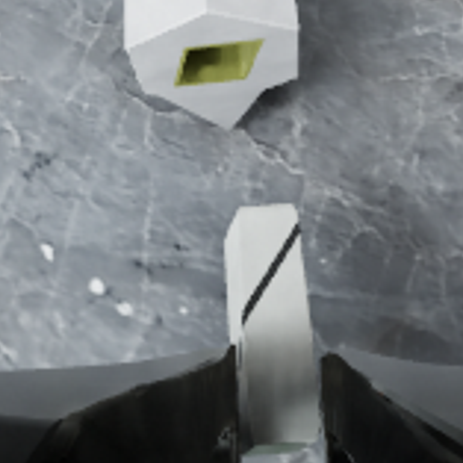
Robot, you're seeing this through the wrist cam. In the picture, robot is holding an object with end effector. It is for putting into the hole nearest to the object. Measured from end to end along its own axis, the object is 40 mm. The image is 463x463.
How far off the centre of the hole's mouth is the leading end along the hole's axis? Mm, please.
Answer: 28.3 mm

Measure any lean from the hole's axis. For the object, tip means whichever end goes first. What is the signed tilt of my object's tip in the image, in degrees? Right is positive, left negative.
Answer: 2°

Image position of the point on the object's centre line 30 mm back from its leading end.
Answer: (273, 386)

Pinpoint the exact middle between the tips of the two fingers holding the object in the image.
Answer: (279, 393)

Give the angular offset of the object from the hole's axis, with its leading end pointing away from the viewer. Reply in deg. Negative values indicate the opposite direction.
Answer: +13

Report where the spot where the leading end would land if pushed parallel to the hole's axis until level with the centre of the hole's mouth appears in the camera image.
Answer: (243, 72)

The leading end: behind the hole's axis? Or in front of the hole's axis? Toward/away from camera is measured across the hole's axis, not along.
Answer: behind

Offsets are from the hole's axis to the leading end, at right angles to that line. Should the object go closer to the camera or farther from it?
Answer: Closer

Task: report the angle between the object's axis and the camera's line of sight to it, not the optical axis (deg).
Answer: 60 degrees

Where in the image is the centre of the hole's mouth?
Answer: (216, 64)

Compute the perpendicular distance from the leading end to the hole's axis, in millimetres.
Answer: 6.3 mm
